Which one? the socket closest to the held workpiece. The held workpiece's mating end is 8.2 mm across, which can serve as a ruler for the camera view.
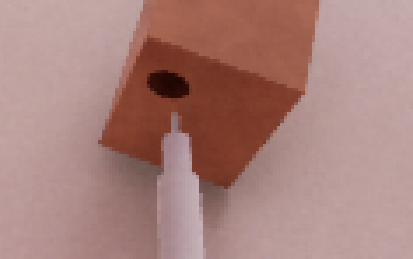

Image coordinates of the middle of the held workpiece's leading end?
(175,113)
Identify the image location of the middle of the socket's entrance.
(168,85)
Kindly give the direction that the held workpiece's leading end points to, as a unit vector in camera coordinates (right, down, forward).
[-0.05, -0.83, 0.55]
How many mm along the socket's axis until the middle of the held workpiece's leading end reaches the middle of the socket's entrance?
9.5 mm
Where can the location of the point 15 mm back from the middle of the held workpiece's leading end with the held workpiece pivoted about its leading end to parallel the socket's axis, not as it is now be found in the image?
(158,174)
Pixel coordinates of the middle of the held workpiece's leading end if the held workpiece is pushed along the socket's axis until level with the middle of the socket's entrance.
(184,77)
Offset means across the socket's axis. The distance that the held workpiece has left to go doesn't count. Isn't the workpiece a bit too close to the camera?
Yes
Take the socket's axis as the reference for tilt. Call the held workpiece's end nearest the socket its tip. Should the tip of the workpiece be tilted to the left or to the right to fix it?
The tip should be tilted to the right.
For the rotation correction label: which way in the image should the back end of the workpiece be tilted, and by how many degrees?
Left, 15°
